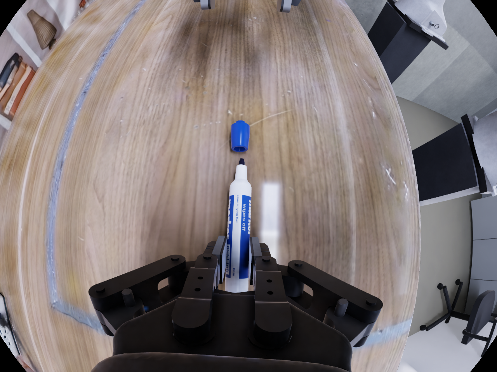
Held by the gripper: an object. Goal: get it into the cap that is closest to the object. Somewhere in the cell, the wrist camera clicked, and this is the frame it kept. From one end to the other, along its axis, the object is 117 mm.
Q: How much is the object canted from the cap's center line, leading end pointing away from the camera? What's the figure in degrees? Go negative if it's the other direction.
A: 4

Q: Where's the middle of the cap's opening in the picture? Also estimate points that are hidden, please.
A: [239, 149]

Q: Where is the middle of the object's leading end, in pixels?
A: [241, 157]

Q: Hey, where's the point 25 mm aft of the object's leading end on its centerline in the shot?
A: [240, 184]

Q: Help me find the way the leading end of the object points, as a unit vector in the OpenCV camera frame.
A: [0.03, -0.96, 0.29]

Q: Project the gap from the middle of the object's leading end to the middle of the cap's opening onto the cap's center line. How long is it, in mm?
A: 9.5 mm

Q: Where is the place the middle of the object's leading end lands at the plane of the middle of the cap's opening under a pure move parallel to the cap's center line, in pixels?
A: [241, 147]

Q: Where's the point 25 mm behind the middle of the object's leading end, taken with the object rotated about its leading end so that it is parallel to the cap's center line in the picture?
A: [240, 185]

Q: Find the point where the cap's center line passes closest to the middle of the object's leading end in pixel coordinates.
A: [239, 158]
